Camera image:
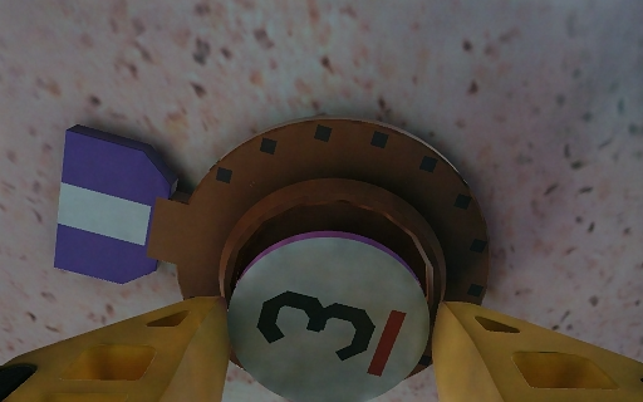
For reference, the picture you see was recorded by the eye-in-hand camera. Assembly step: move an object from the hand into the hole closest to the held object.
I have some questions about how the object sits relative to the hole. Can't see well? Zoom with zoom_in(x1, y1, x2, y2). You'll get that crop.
zoom_in(120, 42, 480, 402)
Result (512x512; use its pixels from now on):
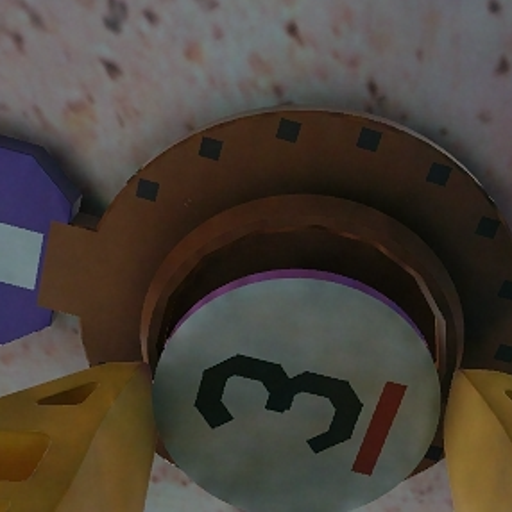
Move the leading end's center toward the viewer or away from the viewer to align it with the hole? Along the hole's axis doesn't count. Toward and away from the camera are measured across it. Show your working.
Leading end at (296, 394), hole at (301, 358)
Gap along the axis ≈ 6.0 mm
Pushed straight in, it lands at (296, 370)
Its miss has a component of 12.0 px away from the viewer
Scale that way ≈ 5.6 px/mm
Offset = 12.0 / 5.6 = 2.1 mm
So: toward
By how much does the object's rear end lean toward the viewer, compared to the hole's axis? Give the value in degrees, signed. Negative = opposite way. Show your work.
If it were straight, the object would be seen about 36° from end-on
It's seen about 35° from end-on
Its rear end leans 36 - 35 = 1° toward the viewer, so its leading end points away from the viewer
So: 1
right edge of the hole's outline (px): (444, 359)
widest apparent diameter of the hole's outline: 283 px
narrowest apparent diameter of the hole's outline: 239 px
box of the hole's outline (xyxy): [160, 229, 442, 468]
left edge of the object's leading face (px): (157, 392)
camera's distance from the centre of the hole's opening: 10.5 cm
